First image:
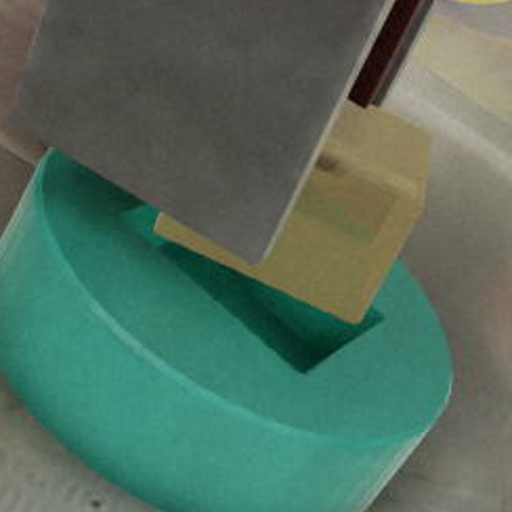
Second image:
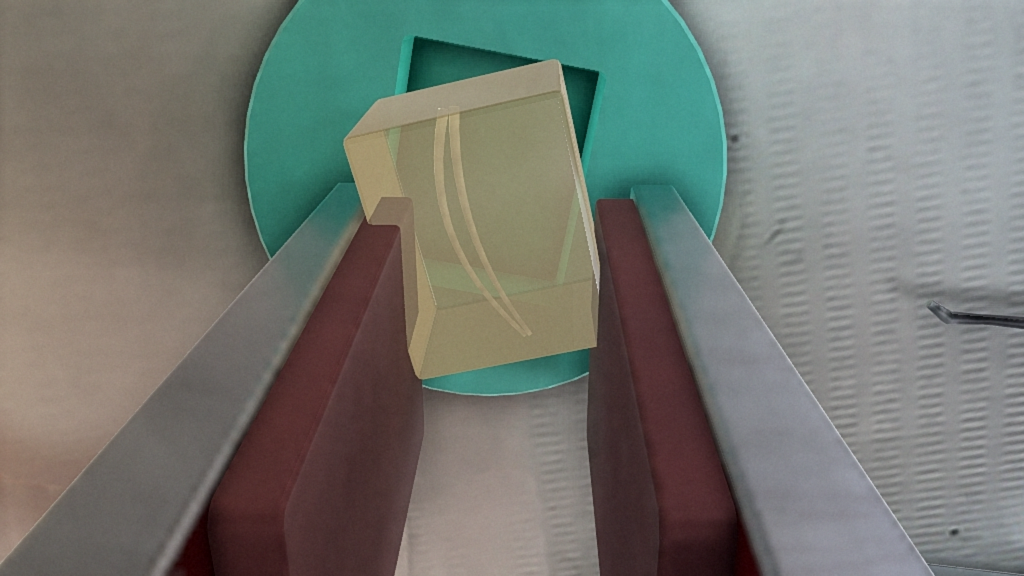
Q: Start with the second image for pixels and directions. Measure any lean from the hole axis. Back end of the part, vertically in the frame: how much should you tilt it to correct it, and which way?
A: 6°, up

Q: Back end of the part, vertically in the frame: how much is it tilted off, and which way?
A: 6°, down

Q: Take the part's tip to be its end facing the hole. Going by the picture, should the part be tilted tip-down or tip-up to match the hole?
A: tip-down

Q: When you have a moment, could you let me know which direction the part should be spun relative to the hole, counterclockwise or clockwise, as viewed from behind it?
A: Clockwise

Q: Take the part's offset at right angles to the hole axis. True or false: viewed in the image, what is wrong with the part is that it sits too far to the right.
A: True

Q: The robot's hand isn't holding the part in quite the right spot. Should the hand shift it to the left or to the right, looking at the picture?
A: It should shift it to the left.
